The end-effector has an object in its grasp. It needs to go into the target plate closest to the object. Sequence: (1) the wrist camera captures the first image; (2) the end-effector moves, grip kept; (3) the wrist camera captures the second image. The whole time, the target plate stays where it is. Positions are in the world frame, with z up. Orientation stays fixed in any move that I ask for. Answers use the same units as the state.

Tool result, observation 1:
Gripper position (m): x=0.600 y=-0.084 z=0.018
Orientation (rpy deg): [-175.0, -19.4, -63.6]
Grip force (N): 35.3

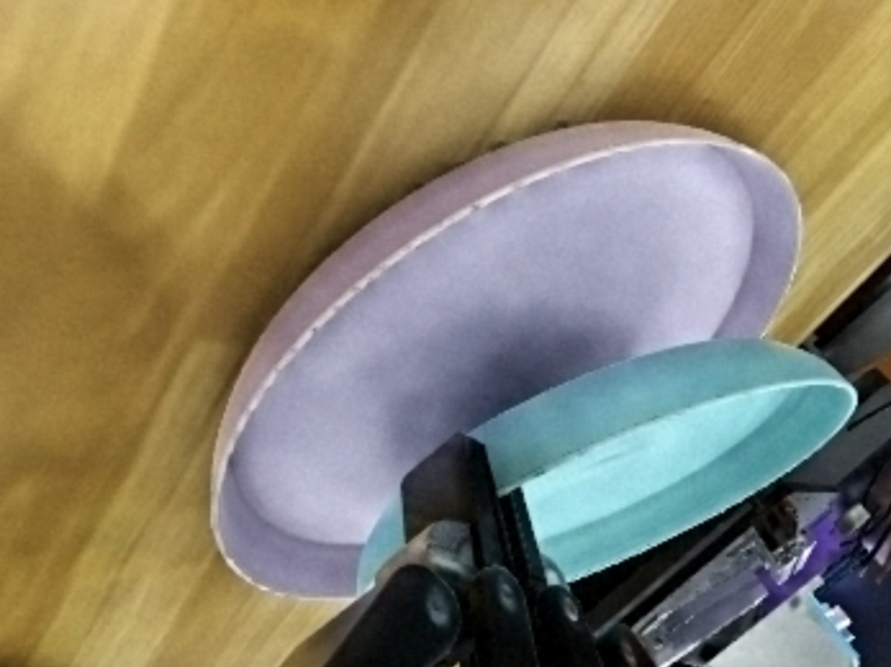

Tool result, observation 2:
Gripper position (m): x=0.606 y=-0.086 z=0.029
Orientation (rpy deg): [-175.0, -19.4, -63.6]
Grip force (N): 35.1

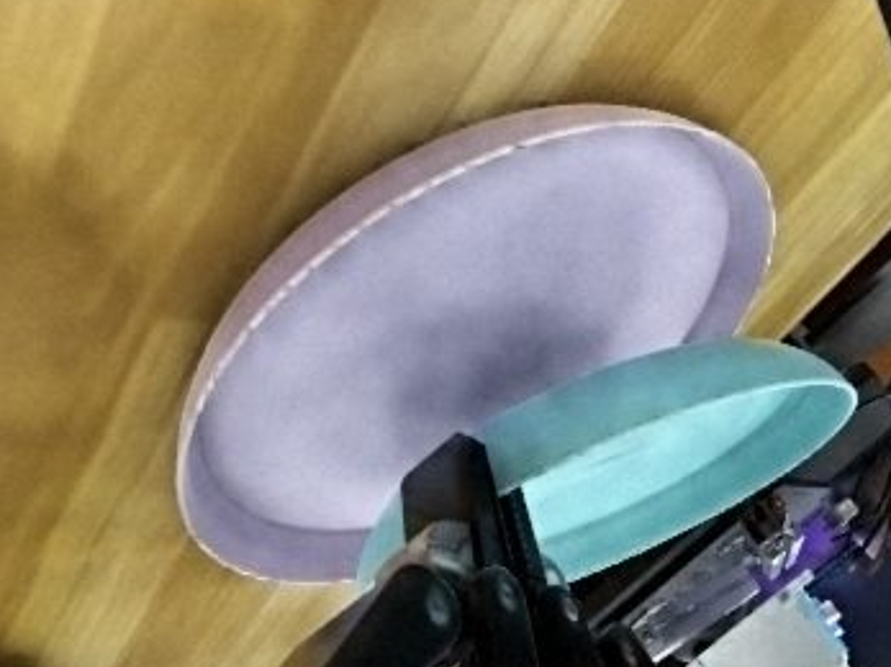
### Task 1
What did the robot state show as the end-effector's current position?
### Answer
x=0.606 y=-0.086 z=0.029
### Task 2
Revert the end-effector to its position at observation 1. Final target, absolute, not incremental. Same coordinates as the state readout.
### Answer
x=0.600 y=-0.084 z=0.018
